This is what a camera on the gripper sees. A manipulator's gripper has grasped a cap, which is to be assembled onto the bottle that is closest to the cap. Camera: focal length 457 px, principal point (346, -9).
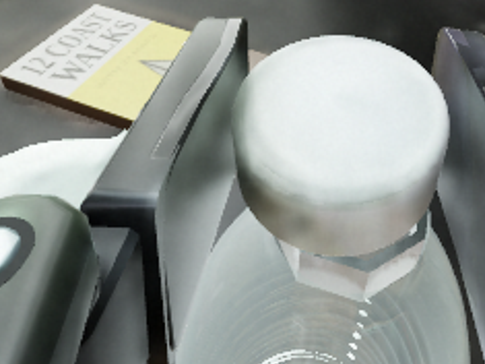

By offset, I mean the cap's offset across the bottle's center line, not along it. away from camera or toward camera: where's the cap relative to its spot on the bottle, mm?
away from camera, 2 mm
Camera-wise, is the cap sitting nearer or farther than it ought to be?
farther
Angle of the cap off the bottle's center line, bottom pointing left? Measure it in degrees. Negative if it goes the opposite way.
-3.4
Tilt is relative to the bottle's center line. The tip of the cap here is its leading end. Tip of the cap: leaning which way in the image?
Right
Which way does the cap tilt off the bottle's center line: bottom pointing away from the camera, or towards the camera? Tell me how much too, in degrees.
Away, 1.0 degrees
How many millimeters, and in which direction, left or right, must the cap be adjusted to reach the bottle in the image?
3 mm, right
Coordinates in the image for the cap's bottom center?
(338, 155)
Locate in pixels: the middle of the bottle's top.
(354, 185)
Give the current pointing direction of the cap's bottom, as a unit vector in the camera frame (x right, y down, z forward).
[-0.05, 0.83, 0.56]
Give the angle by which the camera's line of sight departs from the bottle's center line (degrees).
34.4 degrees
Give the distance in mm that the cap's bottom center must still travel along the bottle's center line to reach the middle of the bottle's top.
3 mm
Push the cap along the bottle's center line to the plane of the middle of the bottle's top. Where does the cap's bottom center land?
(335, 169)
